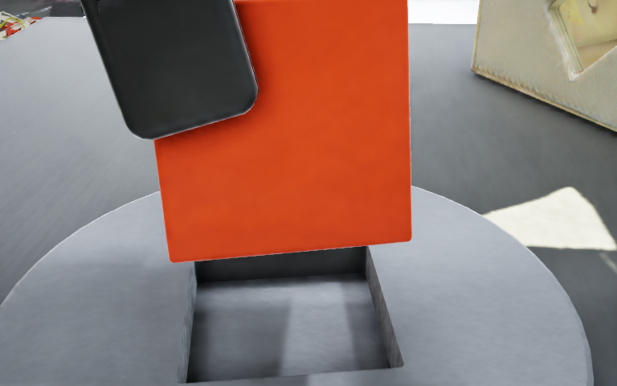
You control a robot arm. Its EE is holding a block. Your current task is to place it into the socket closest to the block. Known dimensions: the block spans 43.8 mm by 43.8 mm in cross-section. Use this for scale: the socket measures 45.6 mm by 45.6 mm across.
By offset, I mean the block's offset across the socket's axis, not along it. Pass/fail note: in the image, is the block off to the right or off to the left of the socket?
Off to the right
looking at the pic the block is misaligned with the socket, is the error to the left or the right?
to the right
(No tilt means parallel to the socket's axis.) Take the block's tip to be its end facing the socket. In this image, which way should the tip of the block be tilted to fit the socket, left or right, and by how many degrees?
Left, 2 degrees
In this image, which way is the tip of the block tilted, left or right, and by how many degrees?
Right, 2 degrees
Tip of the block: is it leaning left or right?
Right.
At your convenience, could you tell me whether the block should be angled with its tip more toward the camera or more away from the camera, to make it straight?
Away
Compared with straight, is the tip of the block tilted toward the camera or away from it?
The tip is tilted 15° toward the camera.
